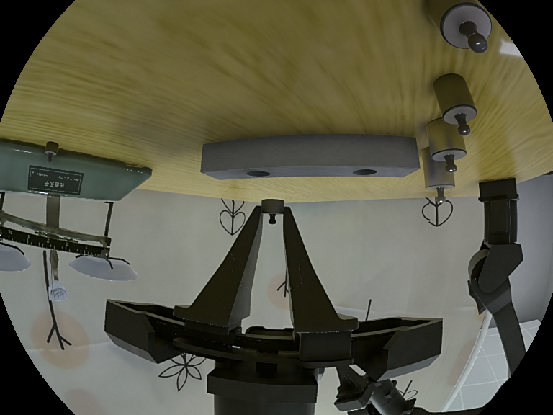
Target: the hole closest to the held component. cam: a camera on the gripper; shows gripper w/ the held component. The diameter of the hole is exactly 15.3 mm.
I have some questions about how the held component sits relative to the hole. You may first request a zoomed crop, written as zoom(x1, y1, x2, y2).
zoom(240, 140, 340, 240)
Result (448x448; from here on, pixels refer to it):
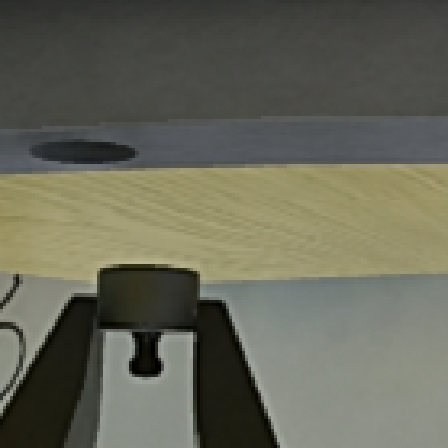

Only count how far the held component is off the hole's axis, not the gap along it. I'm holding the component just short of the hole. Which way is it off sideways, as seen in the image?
Right.

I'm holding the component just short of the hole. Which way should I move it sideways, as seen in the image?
Left.

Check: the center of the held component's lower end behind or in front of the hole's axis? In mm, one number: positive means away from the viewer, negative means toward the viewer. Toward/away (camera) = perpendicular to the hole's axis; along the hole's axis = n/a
1.4
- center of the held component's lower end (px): (148, 270)
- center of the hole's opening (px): (83, 152)
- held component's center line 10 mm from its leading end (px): (146, 341)
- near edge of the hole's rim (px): (81, 140)
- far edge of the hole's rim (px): (84, 164)
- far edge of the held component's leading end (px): (146, 276)
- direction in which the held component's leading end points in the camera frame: [0.03, -1.00, 0.09]
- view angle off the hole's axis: 77 degrees
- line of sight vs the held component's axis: 83 degrees

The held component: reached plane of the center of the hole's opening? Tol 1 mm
no
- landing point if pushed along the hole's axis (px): (150, 156)
